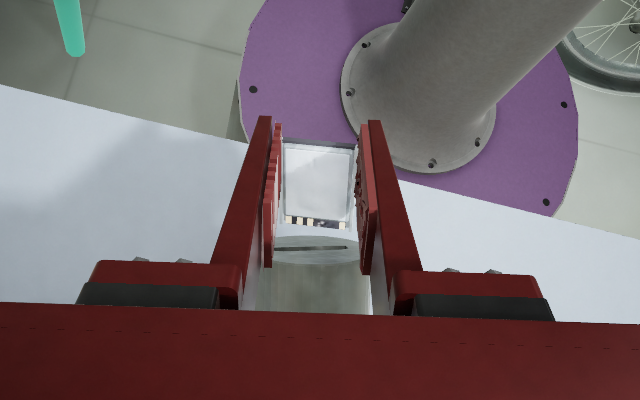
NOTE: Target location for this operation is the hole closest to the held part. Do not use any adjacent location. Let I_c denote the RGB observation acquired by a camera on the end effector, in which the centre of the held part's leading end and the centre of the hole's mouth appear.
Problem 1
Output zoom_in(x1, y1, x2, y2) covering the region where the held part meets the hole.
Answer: zoom_in(260, 110, 420, 270)
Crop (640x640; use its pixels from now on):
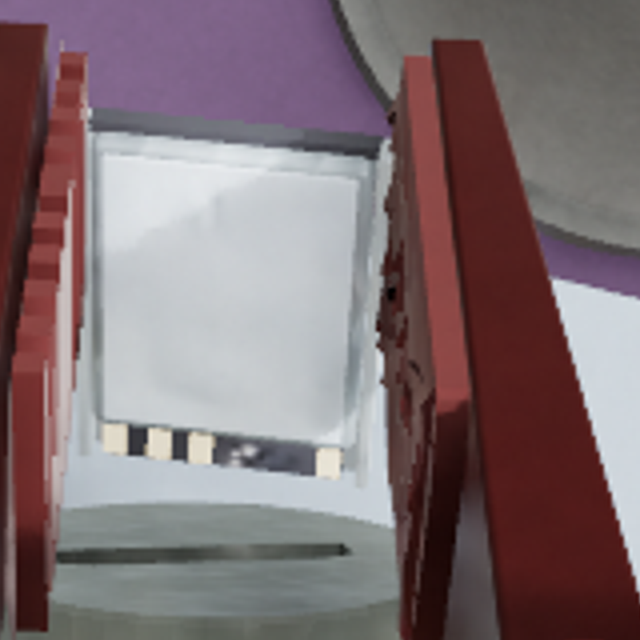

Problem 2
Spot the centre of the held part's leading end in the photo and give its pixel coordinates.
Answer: [224, 463]

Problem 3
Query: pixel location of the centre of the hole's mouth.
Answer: [203, 553]

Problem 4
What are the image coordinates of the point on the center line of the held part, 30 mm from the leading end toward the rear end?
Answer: [234, 142]

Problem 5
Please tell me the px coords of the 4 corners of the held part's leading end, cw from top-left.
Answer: [85, 435], [370, 468], [366, 492], [77, 459]

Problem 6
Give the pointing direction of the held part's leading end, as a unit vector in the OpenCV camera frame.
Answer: [-0.03, 0.81, 0.59]

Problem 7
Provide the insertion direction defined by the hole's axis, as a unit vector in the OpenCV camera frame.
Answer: [-0.03, 0.99, 0.16]

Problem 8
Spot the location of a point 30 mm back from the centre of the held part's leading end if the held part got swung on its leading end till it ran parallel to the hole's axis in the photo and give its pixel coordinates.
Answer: [233, 89]

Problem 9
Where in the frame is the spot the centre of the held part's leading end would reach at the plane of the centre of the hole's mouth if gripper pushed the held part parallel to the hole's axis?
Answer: [221, 555]

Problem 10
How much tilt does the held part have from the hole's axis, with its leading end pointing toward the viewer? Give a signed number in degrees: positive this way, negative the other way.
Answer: -27

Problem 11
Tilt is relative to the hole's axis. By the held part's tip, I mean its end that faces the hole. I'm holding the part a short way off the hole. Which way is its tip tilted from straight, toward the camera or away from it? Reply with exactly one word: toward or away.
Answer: away

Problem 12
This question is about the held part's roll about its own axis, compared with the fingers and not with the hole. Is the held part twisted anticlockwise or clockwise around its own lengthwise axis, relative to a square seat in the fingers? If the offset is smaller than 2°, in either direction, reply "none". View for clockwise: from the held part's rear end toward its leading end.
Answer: Clockwise

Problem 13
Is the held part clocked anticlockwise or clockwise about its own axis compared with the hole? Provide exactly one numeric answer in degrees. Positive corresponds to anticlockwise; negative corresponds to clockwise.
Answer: -21

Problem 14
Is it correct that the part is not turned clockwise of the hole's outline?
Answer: No

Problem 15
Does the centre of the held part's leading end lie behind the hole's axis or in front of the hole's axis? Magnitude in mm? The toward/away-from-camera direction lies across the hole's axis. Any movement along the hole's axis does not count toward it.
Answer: In front, 0.3 mm

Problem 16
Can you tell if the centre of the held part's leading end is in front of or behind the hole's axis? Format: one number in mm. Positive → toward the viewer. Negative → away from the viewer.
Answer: +0.3
